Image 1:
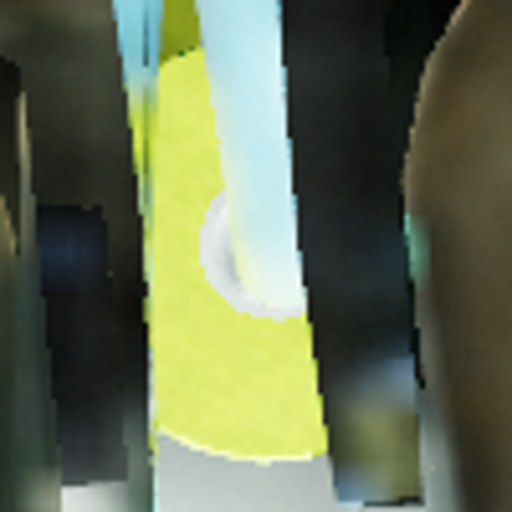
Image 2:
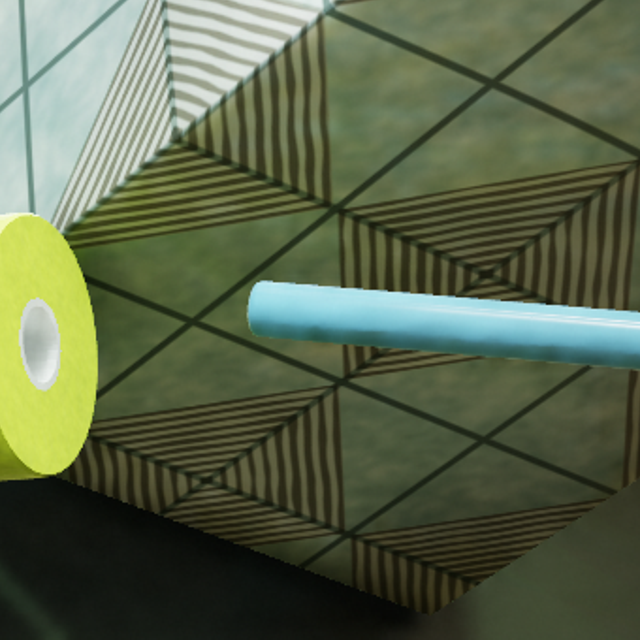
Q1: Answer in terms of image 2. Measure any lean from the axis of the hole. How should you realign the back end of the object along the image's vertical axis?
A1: Tilt it up

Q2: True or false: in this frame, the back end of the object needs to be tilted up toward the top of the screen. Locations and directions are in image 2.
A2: True

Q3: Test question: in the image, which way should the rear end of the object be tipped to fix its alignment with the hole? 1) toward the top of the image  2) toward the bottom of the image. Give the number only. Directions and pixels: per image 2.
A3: 1

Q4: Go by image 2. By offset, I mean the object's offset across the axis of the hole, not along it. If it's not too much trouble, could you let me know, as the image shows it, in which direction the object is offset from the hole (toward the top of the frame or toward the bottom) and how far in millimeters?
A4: Toward the top of the frame, 2 mm

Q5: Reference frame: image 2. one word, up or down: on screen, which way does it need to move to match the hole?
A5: down

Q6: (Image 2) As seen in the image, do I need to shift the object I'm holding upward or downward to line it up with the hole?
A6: downward

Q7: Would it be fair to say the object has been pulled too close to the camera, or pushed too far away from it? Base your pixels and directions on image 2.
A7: pushed

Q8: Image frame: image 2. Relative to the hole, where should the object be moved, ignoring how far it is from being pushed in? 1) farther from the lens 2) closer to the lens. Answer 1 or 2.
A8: 2

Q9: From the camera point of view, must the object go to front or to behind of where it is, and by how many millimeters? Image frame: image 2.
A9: To front, 2 mm

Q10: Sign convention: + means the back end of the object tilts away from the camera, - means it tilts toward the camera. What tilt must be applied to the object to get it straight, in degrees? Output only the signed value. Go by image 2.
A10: -9

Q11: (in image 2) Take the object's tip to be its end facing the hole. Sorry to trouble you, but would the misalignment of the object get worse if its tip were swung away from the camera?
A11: No
